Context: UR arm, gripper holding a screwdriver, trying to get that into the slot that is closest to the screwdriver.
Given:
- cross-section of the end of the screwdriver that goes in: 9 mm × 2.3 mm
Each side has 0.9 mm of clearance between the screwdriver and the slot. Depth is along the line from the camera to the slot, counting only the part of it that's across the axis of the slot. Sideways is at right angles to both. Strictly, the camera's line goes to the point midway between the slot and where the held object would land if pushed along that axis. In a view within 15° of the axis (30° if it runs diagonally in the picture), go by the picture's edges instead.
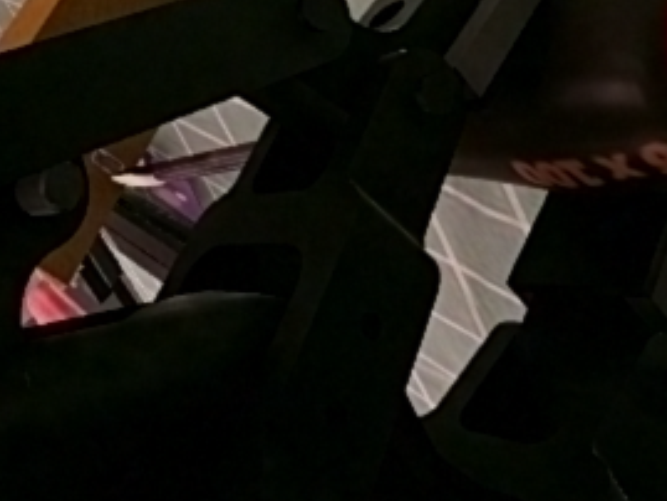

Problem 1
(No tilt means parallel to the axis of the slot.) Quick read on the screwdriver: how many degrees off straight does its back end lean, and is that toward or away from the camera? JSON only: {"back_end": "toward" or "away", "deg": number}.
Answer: {"back_end": "toward", "deg": 15.2}
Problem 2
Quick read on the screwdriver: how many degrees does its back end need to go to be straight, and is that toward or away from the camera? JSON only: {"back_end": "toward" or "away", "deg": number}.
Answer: {"back_end": "away", "deg": 15.2}
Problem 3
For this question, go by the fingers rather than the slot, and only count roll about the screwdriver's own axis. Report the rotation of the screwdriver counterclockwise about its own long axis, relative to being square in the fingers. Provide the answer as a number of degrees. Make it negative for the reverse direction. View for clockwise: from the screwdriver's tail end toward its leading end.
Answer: 29.6
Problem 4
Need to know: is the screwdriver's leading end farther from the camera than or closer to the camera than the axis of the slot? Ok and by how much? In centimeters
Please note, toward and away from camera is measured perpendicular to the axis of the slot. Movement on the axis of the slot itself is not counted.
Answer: farther, 0.20 cm
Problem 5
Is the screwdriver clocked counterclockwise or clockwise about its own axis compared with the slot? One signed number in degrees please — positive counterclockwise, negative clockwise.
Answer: 10.4
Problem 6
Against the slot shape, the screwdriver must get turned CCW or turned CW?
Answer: CW
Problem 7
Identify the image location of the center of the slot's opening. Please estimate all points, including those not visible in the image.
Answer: (107, 162)
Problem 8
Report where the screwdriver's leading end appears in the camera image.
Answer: (120, 180)
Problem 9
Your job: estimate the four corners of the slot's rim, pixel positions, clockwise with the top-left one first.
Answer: (99, 148), (122, 165), (116, 176), (92, 159)
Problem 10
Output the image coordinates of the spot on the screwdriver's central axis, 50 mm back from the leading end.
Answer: (207, 163)
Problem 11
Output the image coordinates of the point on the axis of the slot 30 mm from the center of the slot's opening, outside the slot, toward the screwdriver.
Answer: (161, 195)
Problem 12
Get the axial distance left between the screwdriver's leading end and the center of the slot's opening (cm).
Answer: 0.76 cm
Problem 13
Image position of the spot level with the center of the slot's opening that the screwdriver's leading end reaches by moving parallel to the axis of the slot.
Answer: (108, 173)
